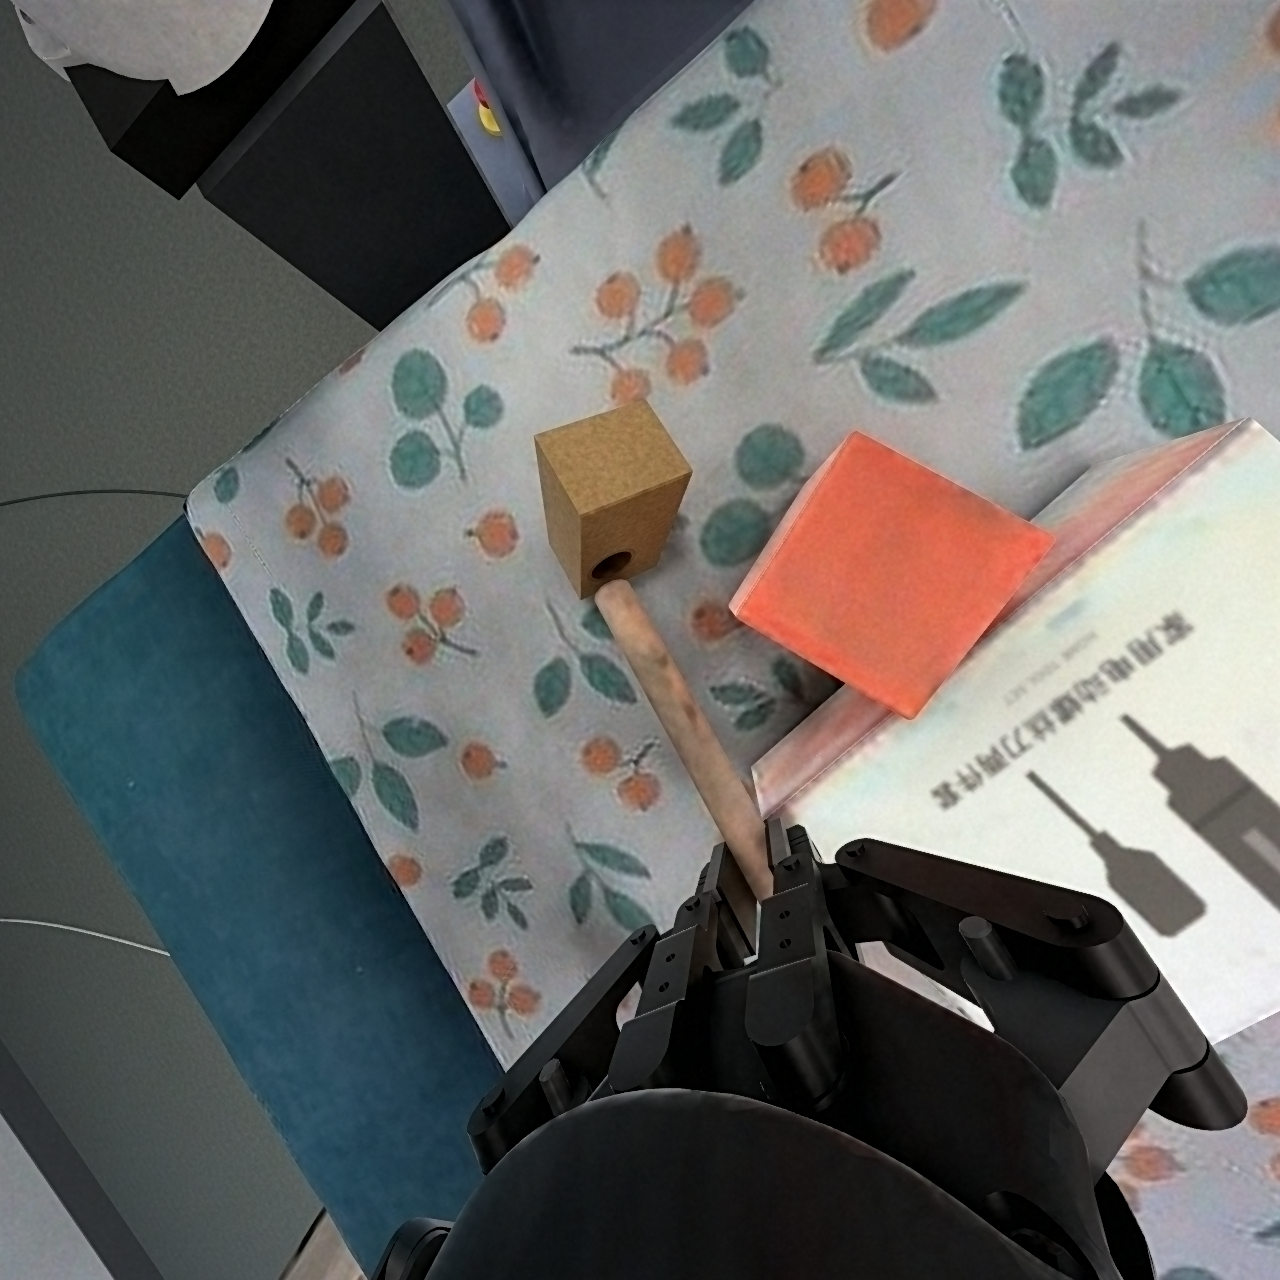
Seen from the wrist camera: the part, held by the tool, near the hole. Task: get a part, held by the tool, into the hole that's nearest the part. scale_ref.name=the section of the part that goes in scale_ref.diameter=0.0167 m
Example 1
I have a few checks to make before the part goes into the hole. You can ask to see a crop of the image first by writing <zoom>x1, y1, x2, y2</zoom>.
<zoom>530, 490, 740, 700</zoom>
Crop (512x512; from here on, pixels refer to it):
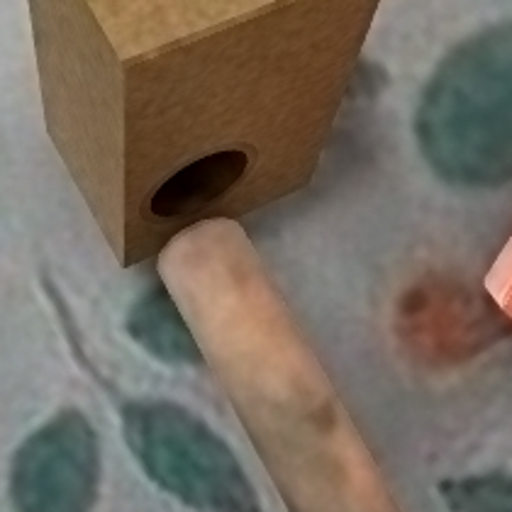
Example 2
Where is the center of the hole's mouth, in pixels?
(199, 184)
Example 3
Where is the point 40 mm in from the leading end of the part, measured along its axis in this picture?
(299, 428)
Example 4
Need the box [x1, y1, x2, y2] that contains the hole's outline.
[150, 149, 247, 216]
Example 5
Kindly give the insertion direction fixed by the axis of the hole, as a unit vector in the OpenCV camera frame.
[-0.49, -0.85, 0.19]
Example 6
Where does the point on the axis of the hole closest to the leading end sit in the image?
(208, 200)
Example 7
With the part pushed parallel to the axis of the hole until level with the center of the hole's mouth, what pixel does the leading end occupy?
(180, 215)
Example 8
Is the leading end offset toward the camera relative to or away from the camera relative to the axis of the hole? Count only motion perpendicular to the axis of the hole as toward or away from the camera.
away
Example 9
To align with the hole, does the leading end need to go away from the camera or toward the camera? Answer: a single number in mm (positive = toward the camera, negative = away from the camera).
8.1
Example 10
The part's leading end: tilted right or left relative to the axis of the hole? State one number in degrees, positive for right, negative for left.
1
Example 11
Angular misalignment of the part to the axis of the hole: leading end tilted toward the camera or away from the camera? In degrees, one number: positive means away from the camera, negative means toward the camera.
-3
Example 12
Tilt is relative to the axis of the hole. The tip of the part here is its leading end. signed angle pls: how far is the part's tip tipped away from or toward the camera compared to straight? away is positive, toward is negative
-3°
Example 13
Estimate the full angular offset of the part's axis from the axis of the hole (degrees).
3 degrees
